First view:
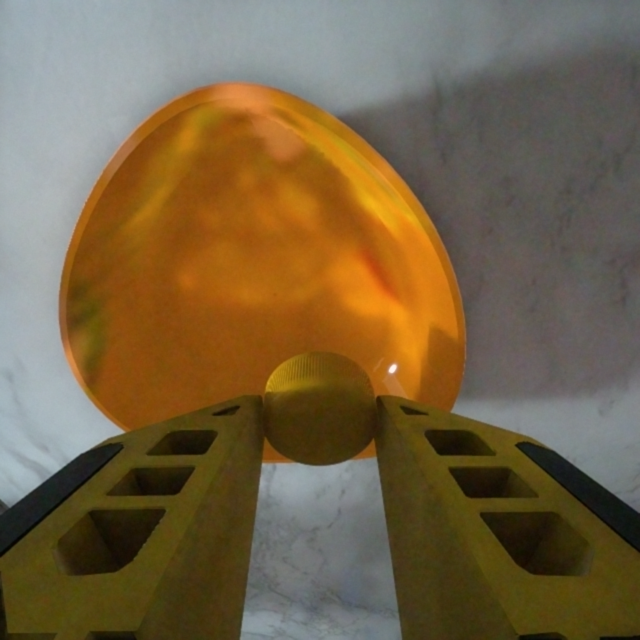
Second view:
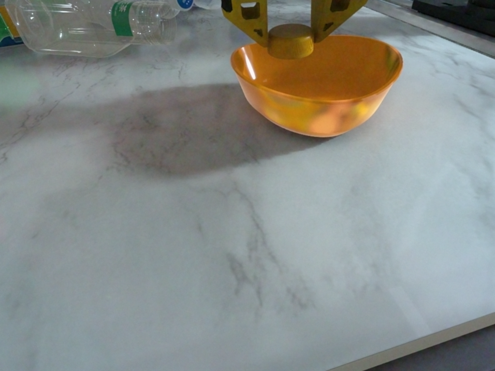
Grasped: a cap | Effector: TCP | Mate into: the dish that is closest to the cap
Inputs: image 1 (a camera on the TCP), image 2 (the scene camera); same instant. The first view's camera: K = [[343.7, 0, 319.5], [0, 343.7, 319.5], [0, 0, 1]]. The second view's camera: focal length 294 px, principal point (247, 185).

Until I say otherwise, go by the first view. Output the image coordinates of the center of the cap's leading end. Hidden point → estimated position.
(319, 396)

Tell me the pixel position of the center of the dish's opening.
(272, 348)

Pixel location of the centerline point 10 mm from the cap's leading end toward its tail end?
(320, 422)

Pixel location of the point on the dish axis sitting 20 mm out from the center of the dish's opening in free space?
(261, 403)

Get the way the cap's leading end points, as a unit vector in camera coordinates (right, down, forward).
[-0.01, -0.46, 0.89]

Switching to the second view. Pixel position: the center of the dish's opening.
(313, 59)

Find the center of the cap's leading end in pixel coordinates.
(289, 50)

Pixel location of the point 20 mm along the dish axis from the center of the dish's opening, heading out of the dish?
(316, 25)

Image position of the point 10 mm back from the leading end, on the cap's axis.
(290, 34)

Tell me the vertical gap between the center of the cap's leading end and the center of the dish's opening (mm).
2.2

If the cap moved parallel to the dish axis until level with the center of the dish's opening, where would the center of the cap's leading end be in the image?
(289, 53)

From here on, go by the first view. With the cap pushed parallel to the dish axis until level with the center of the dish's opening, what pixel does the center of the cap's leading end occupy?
(319, 391)

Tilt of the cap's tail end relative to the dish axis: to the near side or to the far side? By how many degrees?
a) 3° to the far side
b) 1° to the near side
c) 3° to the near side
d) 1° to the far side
c

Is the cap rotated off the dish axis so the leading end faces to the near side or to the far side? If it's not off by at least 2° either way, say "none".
Far side

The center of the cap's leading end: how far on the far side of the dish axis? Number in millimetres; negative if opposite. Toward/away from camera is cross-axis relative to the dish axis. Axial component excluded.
13.4

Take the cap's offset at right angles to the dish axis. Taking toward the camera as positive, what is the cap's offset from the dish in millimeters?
-13.4 mm

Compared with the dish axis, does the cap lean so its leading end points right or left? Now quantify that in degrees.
0°

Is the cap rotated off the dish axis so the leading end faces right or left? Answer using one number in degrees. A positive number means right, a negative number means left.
0

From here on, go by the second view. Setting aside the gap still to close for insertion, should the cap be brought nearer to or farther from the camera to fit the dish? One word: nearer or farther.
nearer

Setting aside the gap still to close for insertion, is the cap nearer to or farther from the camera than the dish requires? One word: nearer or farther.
farther
